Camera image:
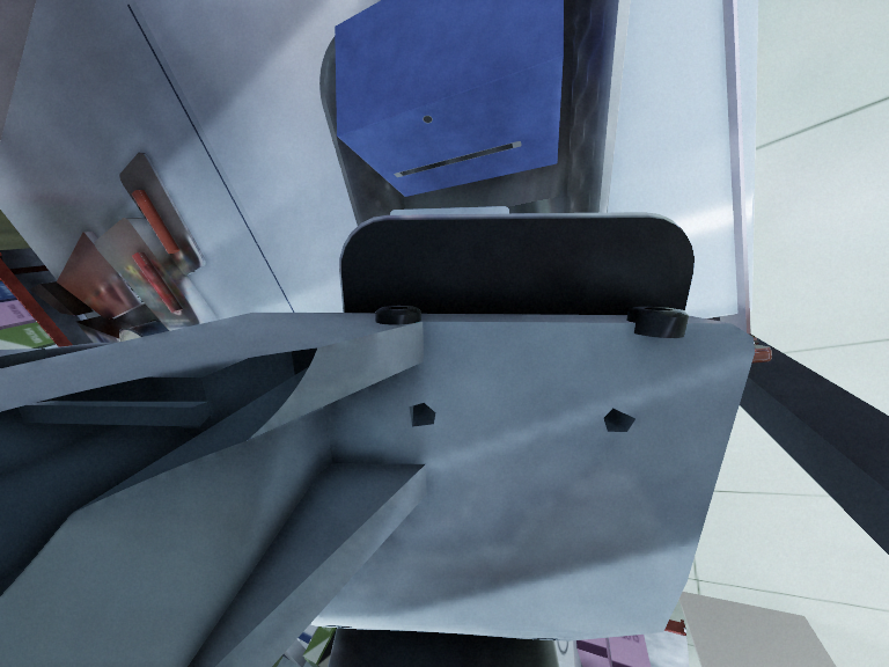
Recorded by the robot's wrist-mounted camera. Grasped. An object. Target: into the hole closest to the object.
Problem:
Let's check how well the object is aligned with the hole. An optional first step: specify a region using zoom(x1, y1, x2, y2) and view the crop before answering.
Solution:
zoom(370, 30, 610, 270)
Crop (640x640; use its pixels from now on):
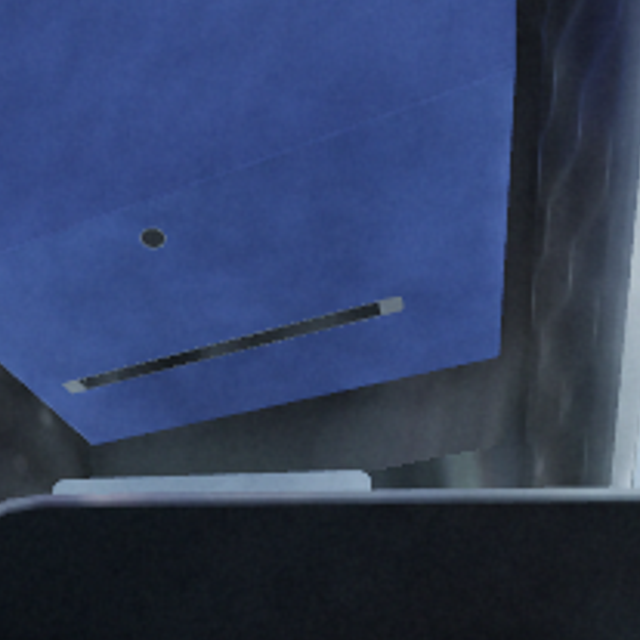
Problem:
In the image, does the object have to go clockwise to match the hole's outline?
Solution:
No.
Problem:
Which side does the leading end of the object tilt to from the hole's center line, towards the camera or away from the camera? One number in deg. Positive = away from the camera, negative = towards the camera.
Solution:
0
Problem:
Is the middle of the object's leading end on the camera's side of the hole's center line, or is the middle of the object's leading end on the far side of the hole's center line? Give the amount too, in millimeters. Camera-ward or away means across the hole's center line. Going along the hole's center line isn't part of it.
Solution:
11 mm to the camera's side
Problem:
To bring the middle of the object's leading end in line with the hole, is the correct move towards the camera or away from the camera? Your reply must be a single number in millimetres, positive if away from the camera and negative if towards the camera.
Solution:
+11
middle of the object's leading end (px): (210, 475)
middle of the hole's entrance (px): (218, 349)
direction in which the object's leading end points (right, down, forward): [-0.01, -1.00, -0.04]
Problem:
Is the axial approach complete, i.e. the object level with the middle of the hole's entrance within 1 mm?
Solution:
no
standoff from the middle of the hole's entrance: 34 mm
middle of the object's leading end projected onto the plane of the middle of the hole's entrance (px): (209, 319)
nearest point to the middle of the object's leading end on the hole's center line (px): (219, 495)
